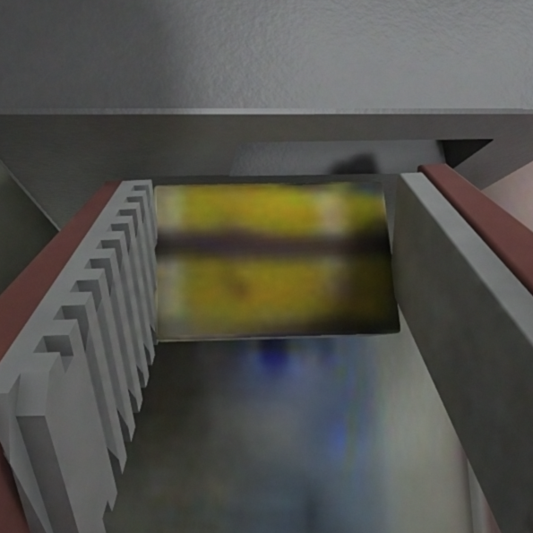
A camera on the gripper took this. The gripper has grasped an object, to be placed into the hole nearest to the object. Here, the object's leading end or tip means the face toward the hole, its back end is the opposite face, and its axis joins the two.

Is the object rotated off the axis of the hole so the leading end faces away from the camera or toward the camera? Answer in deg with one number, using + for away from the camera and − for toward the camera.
-1
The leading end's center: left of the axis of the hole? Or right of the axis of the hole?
left
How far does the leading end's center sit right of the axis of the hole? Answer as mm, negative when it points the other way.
-14.4
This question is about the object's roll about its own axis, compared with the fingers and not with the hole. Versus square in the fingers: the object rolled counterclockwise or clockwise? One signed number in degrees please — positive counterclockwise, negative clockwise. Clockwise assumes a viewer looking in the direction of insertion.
-11
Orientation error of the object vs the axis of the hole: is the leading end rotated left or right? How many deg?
0°
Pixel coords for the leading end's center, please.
(265, 192)
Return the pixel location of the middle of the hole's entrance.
(355, 158)
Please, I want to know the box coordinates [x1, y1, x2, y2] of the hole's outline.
[229, 138, 495, 176]
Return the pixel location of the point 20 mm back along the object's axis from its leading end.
(275, 321)
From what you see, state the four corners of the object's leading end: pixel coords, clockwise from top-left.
(153, 183), (383, 180), (359, 200), (155, 204)
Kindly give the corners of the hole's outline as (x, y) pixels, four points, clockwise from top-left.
(239, 140), (495, 138), (447, 172), (229, 176)
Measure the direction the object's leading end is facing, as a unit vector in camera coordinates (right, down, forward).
[-0.06, -0.96, 0.26]
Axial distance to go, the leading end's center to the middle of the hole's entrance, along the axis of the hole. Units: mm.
4.3 mm
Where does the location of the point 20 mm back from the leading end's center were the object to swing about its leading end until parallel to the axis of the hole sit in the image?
(275, 321)
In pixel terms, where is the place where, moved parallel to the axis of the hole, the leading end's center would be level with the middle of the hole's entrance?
(263, 167)
